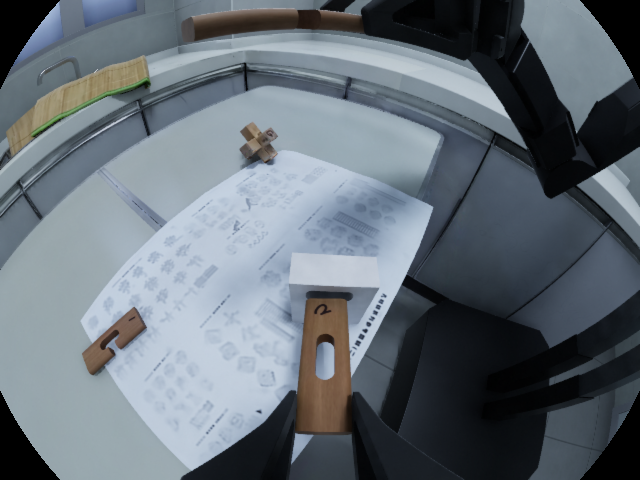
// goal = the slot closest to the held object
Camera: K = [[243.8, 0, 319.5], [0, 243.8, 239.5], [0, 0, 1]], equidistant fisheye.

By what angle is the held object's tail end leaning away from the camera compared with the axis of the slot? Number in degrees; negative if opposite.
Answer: -16
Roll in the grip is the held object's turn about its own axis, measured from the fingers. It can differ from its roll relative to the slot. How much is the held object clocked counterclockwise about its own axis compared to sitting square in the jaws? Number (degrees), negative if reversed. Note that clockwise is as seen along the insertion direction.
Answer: 1
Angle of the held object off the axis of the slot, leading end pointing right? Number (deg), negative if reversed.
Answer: 0
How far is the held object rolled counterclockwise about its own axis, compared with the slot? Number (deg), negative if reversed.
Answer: 5
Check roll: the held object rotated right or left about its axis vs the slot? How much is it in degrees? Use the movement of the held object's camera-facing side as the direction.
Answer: left, 5°
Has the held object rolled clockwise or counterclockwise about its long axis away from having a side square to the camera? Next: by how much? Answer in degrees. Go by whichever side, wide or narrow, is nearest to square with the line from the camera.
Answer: counterclockwise, 1°
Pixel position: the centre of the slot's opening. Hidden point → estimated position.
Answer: (329, 296)
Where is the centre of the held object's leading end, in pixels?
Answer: (326, 303)
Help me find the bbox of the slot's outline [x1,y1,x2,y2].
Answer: [305, 290, 353, 301]
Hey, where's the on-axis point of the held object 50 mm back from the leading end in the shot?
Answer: (325, 367)
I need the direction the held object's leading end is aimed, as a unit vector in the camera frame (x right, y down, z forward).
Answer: [0.03, -0.56, 0.83]
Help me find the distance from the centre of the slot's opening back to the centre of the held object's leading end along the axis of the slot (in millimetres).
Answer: 5.5 mm
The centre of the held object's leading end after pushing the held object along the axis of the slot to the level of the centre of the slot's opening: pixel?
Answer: (326, 296)
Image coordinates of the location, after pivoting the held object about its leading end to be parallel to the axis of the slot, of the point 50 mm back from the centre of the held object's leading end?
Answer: (325, 374)
